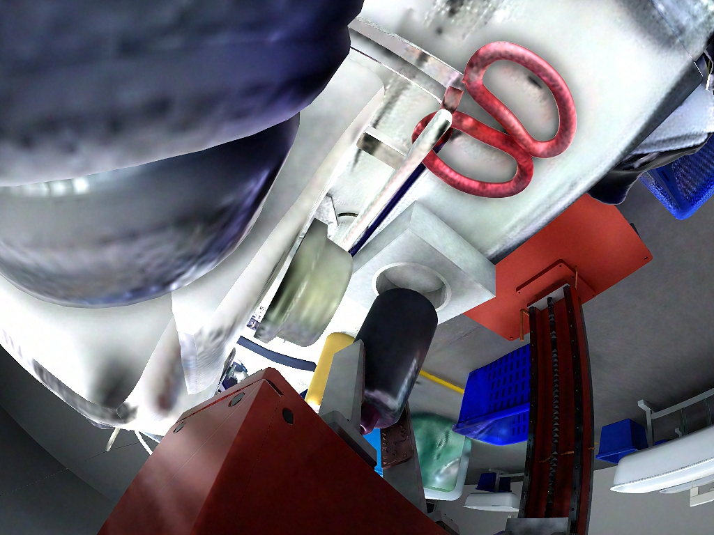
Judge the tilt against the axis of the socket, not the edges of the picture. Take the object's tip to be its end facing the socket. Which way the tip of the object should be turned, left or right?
It should be turned to the left.
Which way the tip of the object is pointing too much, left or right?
It points too much to the right.
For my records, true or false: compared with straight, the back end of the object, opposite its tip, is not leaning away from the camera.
True
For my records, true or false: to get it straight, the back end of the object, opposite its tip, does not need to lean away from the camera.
False
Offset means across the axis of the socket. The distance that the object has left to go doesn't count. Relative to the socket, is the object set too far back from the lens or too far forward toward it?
Too far back from the lens, 6.7 mm.
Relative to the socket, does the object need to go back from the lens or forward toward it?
Forward toward the lens, 6.7 mm.
